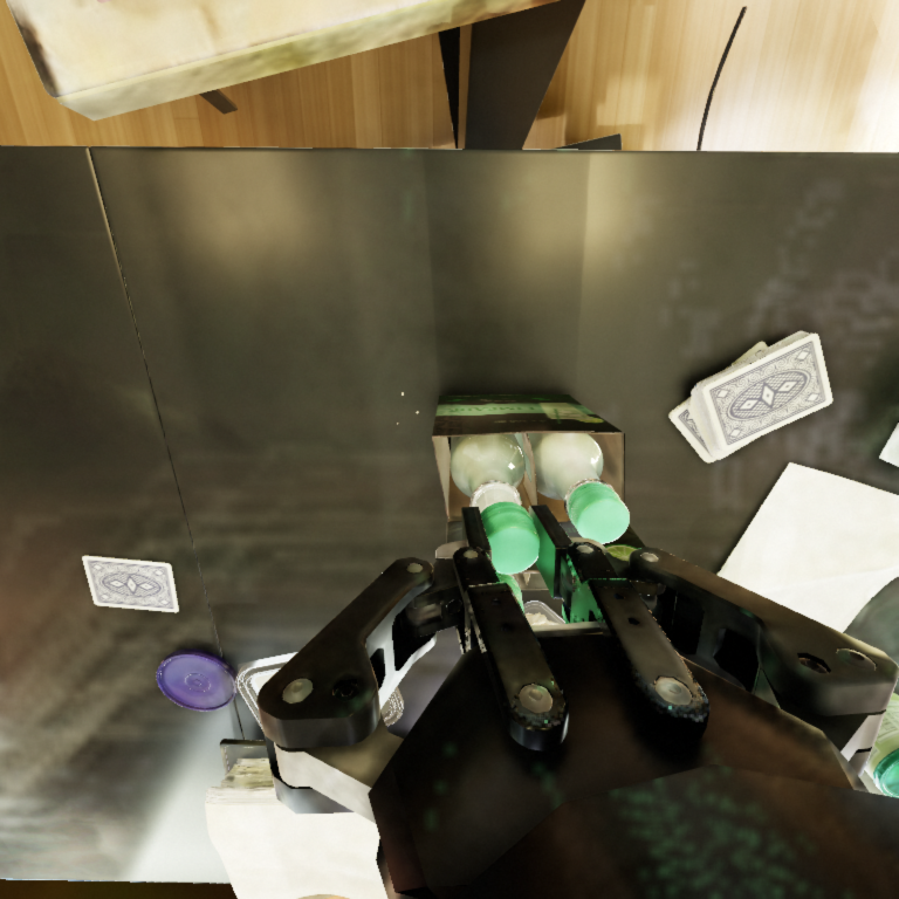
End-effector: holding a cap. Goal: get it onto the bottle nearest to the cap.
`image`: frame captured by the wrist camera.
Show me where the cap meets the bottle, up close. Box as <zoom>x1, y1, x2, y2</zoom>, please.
<zoom>430, 430, 570, 570</zoom>
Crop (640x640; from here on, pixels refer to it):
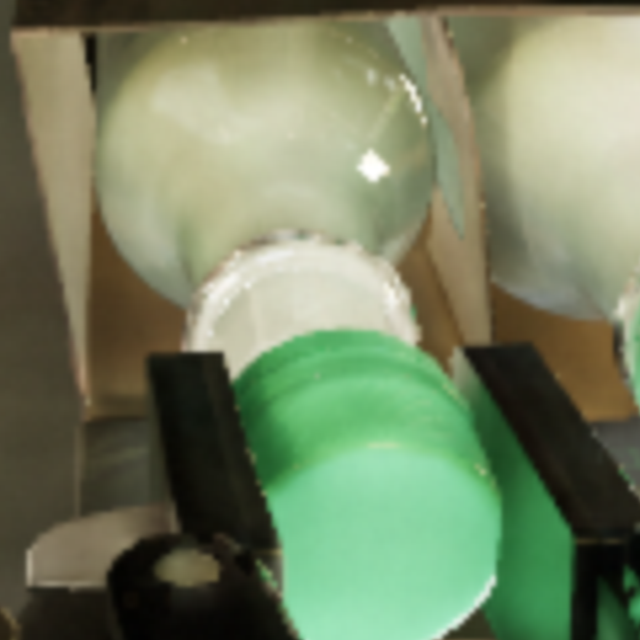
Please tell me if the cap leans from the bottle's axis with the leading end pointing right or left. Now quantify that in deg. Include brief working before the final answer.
Leading end at (334, 435)
10 mm back along its center line: (353, 498)
If it were straight, that would be at (347, 492)
The difference has a component of 5.1 px right
At about 10.83 px/mm, that's 5.1 / 10.83 = 0.5 mm
Its rear end leans asin(0.5 / 10) = 3° that way, so its leading end points left
Answer: left, 3°
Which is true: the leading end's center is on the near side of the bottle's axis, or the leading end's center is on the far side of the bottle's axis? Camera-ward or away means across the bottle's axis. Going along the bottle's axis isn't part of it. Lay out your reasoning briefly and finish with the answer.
Leading end at (334, 435), bottle at (315, 415)
Gap along the axis ≈ 13.3 mm
Pushed straight on, it lands at (319, 368)
Its miss has a component of 45.3 px to the near side
Scale that way ≈ 8.29 px/mm
Offset = 45.3 / 8.29 = 5.5 mm
Answer: near side
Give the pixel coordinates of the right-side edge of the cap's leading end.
(460, 407)
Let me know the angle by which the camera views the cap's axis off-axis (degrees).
37°
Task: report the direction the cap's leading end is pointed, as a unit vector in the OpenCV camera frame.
[-0.05, -0.41, 0.91]
